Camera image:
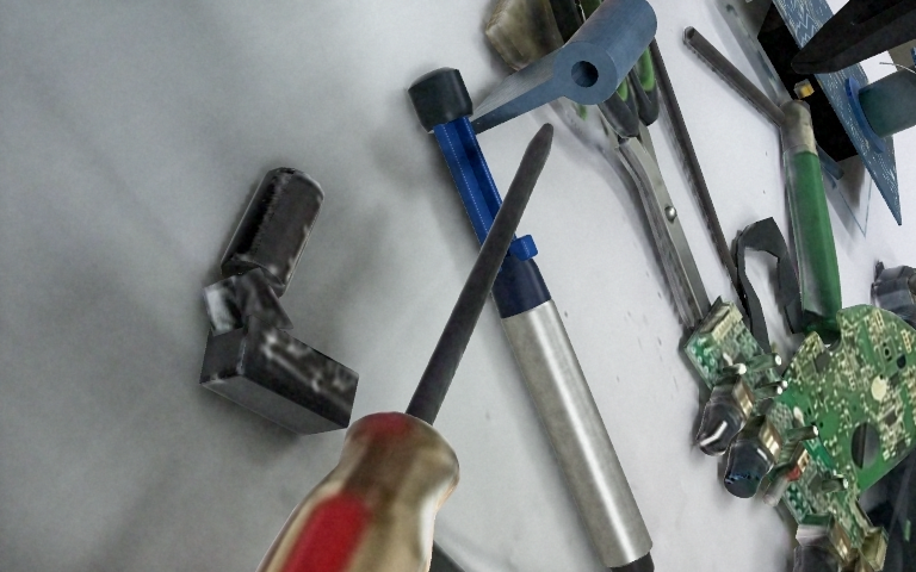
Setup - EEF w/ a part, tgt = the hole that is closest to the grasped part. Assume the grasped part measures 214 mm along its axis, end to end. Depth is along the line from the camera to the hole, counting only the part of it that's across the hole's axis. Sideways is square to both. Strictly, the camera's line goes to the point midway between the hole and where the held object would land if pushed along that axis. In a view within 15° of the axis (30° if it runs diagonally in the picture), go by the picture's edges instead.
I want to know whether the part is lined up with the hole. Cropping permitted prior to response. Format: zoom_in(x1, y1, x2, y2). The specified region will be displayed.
zoom_in(500, 40, 660, 200)
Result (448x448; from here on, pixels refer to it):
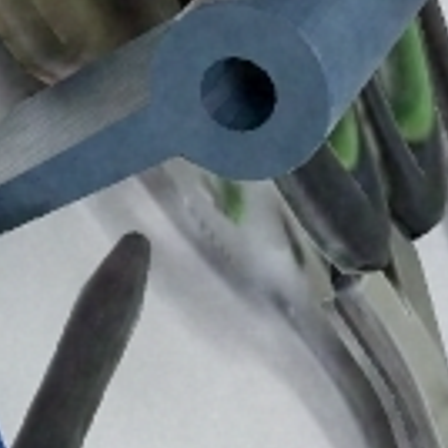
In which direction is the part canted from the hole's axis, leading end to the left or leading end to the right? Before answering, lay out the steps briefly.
Leading end at (136, 245)
30 mm back along its center line: (61, 398)
If it were straight, that would be at (20, 389)
The difference has a component of 37.4 px to the right
At about 10.77 px/mm, that's 37.4 / 10.77 = 3.5 mm
Its tail end leans asin(3.5 / 30) = 7° that way, so its leading end points to the left
So: Left
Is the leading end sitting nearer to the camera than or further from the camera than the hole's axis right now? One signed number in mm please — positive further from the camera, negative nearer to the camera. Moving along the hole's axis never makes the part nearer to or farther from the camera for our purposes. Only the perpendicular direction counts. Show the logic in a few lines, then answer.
Leading end at (136, 245), hole at (238, 94)
Gap along the axis ≈ 18.2 mm
Pushed straight in, it lands at (198, 167)
Its miss has a component of 82.0 px further from the camera
Scale that way ≈ 8.39 px/mm
Offset = 82.0 / 8.39 = 9.8 mm
So: 9.8
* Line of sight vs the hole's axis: 31 degrees
